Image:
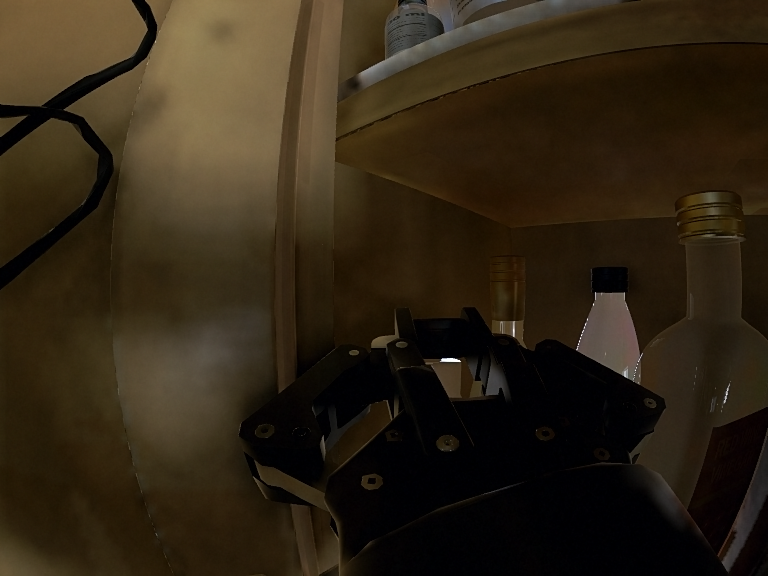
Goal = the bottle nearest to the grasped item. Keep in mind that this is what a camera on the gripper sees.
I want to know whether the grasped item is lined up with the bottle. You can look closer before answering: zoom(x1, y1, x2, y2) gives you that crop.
zoom(370, 300, 480, 410)
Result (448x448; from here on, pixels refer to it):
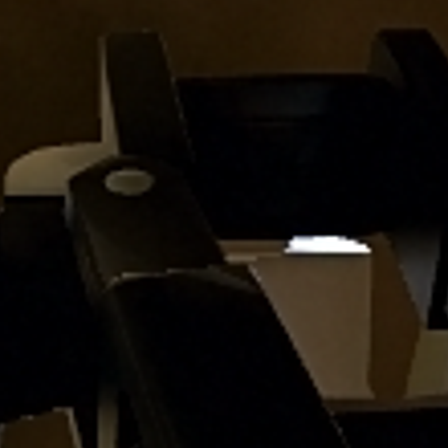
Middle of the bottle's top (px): (271, 253)
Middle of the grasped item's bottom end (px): (273, 232)
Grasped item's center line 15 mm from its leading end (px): (272, 111)
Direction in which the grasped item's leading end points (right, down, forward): [0.00, 0.99, -0.14]
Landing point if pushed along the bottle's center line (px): (273, 253)
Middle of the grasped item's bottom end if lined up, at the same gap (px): (271, 232)
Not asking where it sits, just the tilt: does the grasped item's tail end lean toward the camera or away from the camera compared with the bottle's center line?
Away
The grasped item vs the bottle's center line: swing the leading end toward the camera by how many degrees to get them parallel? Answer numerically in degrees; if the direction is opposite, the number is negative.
-8
